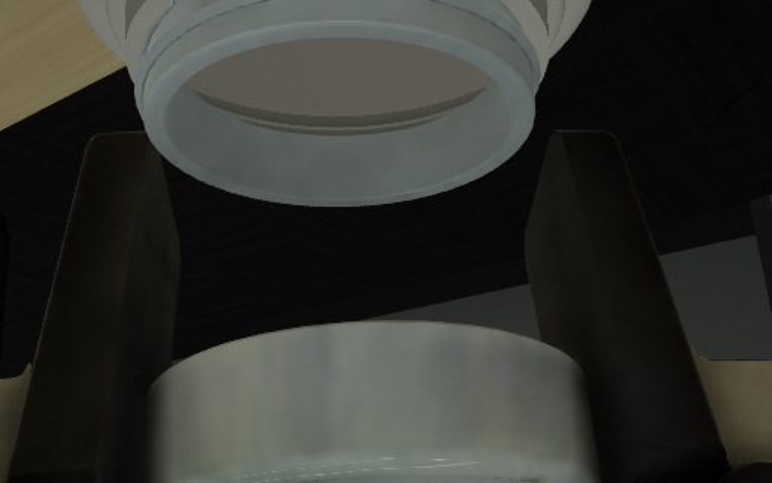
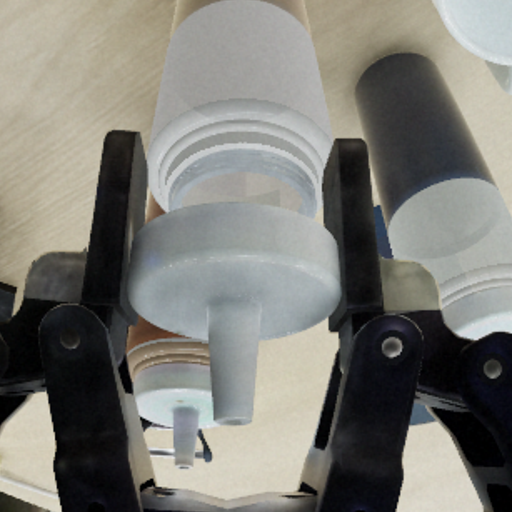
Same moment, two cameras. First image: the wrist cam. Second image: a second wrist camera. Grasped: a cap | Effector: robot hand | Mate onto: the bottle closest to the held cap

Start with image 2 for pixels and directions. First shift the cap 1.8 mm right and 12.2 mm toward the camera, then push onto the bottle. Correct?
Not yet. That move goes the wrong way. Swing the cap's back end 9 deg toward the camera, pivoting on its leading end. Shift the cap 1.8 mm right and 12.2 mm away from the camera. Then guide it straight on.
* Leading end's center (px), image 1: (367,403)
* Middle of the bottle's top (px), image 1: (341,135)
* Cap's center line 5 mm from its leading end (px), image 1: (370,456)
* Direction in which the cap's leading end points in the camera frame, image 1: [-0.05, -0.88, 0.48]
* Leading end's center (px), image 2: (234,257)
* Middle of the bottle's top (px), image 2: (242,218)
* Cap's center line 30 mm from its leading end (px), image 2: (233,403)
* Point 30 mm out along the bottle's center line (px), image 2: (243,325)
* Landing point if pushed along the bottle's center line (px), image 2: (234,182)
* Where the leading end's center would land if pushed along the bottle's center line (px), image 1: (361,190)
